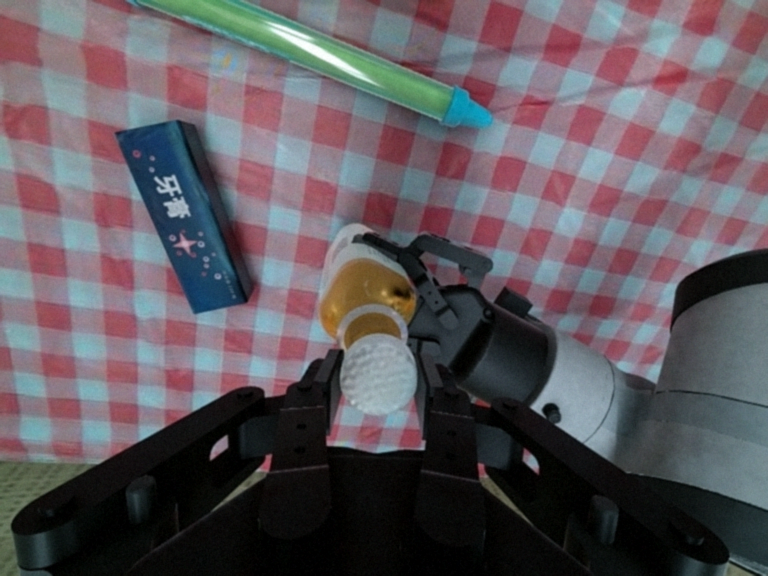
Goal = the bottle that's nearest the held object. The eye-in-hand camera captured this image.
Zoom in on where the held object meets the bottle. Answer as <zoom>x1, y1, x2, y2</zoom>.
<zoom>310, 280, 460, 430</zoom>
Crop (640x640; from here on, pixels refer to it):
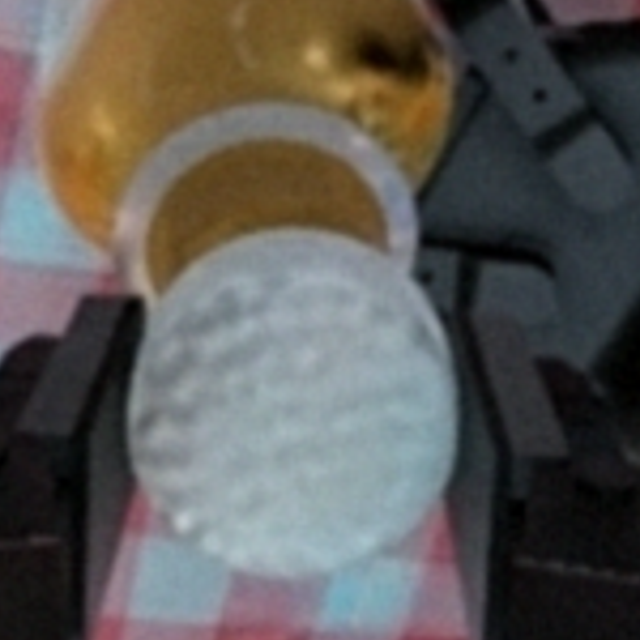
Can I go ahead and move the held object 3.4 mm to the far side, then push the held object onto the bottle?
Not yet. Swing the held object's back end 5° right and 14° to the far side, pivoting on its leading end. Then make that move, and push it straight on.
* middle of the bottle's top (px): (274,290)
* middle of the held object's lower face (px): (294,377)
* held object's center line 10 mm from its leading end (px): (293,416)
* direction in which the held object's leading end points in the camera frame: [0.00, -0.17, 0.99]
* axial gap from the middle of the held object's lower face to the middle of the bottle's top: 23.2 mm
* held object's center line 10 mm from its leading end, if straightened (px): (304,434)
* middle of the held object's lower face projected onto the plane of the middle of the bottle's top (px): (275,267)
